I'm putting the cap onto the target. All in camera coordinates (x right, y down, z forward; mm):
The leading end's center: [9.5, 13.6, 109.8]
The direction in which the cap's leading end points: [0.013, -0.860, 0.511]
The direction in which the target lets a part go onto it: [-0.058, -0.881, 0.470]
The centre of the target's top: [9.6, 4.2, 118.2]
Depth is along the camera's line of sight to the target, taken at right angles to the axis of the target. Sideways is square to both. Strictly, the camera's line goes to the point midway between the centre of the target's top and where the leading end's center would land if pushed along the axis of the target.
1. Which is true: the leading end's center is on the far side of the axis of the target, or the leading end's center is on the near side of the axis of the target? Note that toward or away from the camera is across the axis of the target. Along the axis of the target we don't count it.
Near side
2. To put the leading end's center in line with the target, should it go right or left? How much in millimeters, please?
0.5 mm right
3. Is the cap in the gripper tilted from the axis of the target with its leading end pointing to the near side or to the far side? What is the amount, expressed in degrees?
3.1° to the far side
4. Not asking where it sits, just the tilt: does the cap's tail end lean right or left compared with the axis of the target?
Left
